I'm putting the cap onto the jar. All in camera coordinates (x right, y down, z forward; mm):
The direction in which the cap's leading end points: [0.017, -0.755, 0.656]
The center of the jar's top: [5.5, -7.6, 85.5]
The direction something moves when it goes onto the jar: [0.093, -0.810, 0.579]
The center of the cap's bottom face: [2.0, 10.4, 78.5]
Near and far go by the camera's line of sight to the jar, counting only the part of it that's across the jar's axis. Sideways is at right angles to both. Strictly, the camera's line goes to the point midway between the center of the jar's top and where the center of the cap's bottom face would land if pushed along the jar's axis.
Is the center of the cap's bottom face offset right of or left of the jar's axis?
Left
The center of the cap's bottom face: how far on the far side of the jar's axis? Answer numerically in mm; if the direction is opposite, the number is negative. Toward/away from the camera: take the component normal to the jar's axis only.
4.8
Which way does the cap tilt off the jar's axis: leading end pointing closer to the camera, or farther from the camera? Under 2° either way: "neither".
Farther
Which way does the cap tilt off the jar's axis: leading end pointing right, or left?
Left
